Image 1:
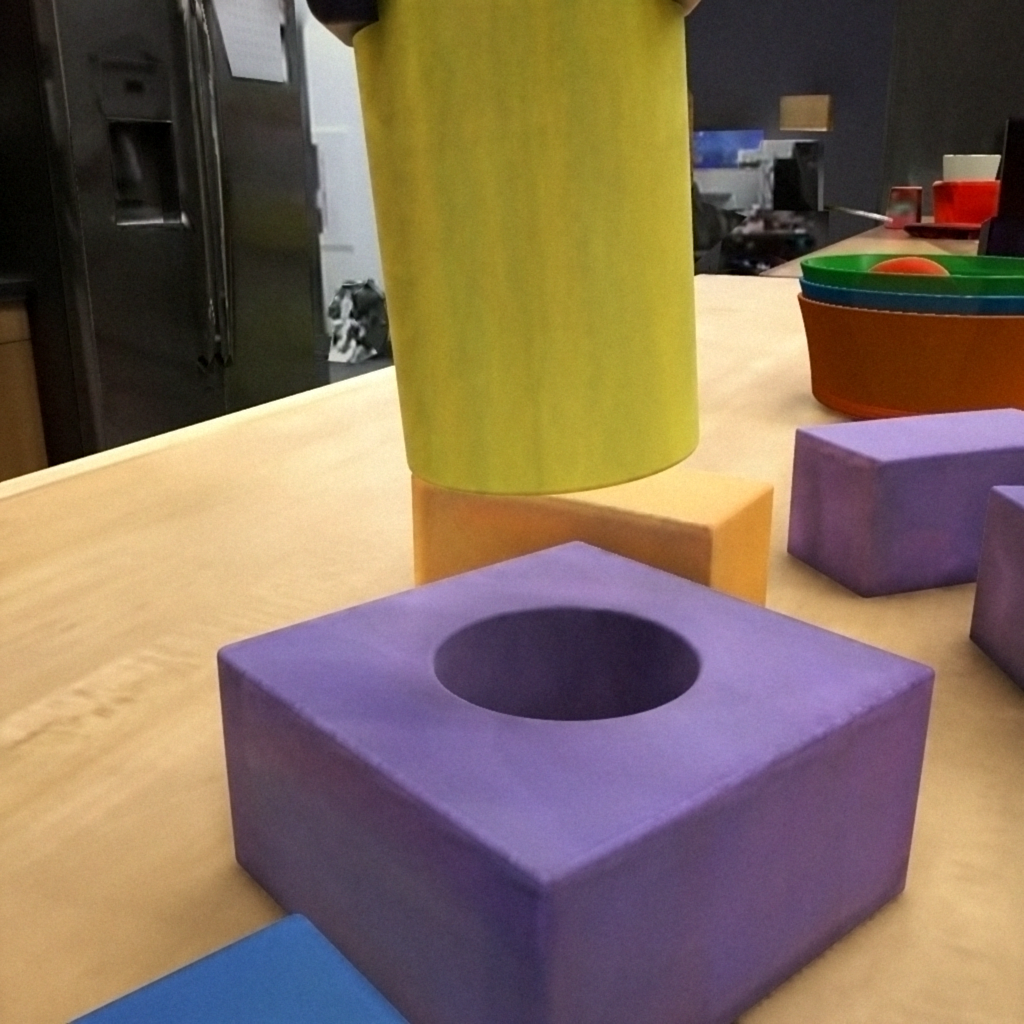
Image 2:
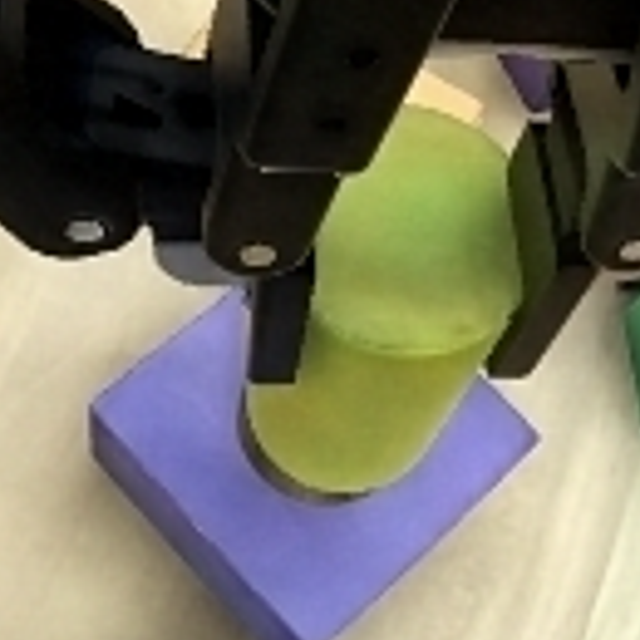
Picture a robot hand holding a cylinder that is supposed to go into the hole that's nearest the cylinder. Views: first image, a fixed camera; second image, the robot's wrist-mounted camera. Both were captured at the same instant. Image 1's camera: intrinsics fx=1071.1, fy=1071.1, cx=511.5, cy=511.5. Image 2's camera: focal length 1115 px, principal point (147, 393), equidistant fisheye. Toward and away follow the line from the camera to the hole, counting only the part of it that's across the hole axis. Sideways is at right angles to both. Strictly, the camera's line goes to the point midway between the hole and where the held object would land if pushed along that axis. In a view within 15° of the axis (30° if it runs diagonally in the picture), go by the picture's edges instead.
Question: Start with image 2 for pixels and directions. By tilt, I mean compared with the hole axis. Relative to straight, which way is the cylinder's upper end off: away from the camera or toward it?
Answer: Its upper end is off toward the camera.
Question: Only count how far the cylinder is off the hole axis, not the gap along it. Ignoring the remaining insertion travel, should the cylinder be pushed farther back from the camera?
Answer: Yes.
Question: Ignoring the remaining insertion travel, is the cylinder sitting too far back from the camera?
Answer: No.
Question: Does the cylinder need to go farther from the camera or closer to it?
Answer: Farther from the camera, by 7.0 mm.
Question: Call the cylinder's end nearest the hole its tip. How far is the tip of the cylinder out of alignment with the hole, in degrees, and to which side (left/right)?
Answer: 4 degrees, right
